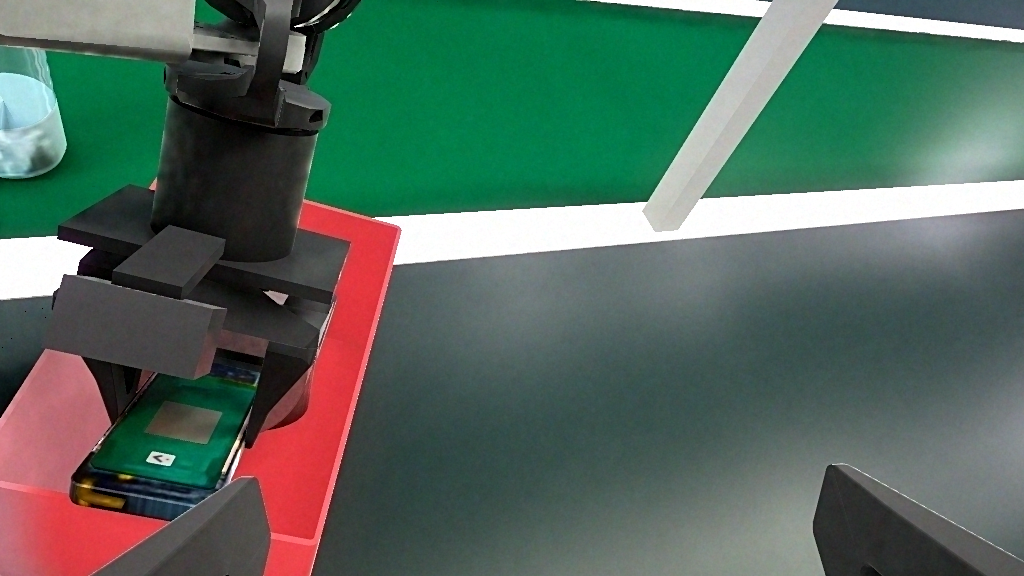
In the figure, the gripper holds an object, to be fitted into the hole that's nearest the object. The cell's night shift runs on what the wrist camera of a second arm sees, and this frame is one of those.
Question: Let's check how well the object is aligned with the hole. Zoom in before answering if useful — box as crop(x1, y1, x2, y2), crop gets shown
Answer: crop(70, 250, 390, 570)
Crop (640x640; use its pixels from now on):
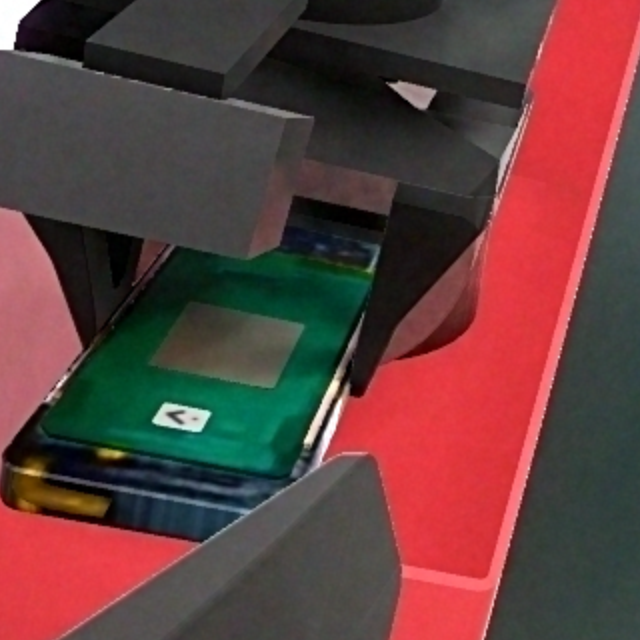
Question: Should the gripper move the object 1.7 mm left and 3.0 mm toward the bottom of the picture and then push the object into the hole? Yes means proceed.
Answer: No. That move goes the wrong way. Tilt the object's rear end 6° toward the top of the picture, pivoting on its leading end. Move the object 1.7 mm left and 3.0 mm toward the top of the picture. Then slide it straight in.
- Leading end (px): [300, 244]
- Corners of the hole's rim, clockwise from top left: [191, 172], [415, 221], [402, 278], [180, 231]
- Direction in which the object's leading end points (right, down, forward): [-0.10, -0.37, 0.92]
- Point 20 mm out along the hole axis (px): [277, 254]
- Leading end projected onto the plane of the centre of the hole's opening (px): [306, 235]
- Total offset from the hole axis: 3.4 mm
